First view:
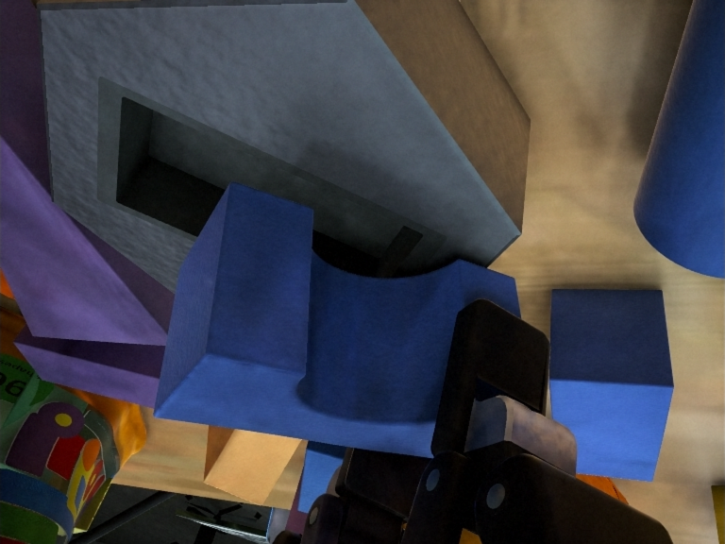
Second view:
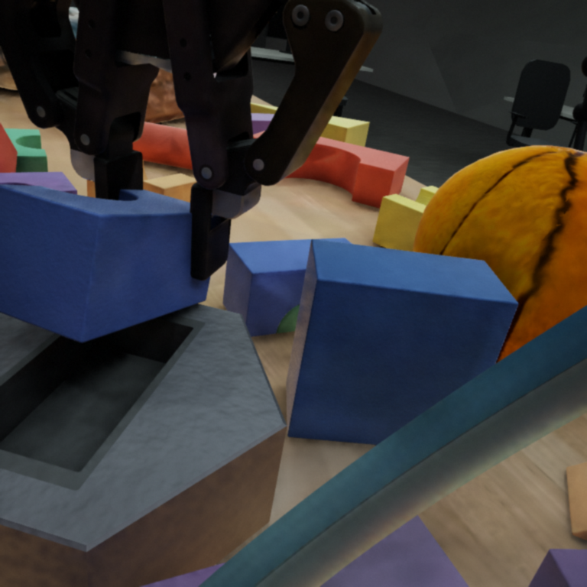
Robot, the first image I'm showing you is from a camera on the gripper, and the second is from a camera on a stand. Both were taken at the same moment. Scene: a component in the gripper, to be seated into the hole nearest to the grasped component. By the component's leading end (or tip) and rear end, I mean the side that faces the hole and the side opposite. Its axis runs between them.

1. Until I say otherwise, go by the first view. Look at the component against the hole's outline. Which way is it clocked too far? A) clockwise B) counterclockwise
A
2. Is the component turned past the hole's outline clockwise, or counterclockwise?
clockwise
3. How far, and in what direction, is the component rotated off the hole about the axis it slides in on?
9 degrees clockwise
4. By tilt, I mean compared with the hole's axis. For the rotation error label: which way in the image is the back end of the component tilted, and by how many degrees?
Right, 15°
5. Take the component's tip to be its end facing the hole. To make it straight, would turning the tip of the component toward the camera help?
No
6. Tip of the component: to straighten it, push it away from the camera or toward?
Away
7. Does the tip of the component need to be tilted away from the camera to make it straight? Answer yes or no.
yes
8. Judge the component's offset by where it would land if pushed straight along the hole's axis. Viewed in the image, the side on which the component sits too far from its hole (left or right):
Right
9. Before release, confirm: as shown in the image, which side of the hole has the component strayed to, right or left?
Right
